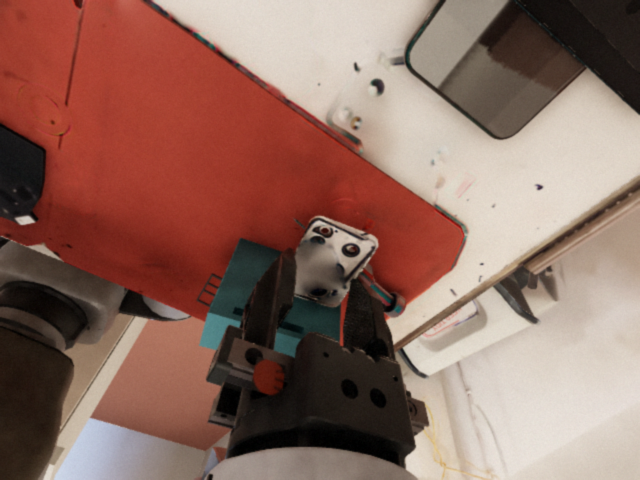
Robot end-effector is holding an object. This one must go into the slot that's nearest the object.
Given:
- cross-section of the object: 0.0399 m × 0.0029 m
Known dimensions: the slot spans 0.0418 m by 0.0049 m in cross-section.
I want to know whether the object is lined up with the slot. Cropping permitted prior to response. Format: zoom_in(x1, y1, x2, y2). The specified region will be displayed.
zoom_in(180, 150, 420, 390)
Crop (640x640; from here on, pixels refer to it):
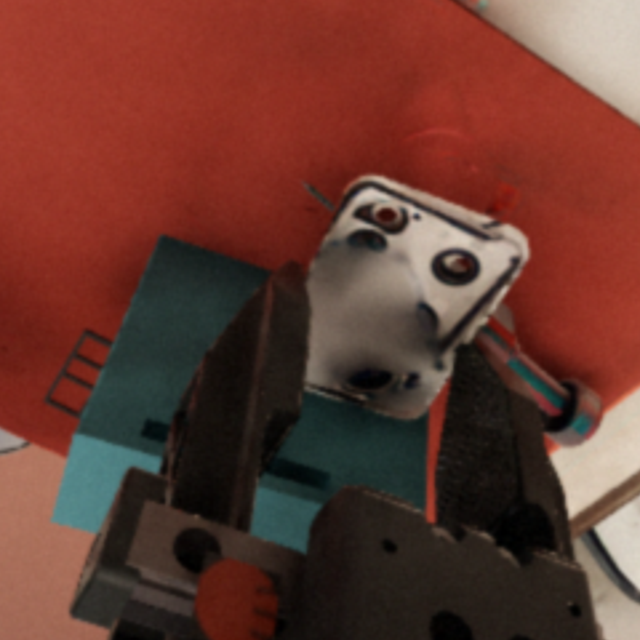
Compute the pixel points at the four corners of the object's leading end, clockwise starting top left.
[268, 370], [409, 413], [409, 423], [266, 380]
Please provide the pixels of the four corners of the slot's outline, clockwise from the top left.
[145, 417], [331, 473], [328, 491], [139, 436]
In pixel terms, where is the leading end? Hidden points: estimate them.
[339, 397]
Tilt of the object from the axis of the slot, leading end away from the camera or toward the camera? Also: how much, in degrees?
Away, 1°
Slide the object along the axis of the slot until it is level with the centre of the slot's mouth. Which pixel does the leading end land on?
[337, 401]
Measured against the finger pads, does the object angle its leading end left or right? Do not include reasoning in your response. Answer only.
Right
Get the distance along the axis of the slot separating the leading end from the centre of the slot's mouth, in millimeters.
1.7 mm
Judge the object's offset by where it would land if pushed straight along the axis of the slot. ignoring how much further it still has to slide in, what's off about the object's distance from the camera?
it's too far
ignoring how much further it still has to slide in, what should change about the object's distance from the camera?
make it closer
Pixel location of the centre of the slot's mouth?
[238, 455]
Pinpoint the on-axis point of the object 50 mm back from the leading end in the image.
[424, 251]
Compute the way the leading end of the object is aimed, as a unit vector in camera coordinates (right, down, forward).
[-0.37, 0.70, 0.62]
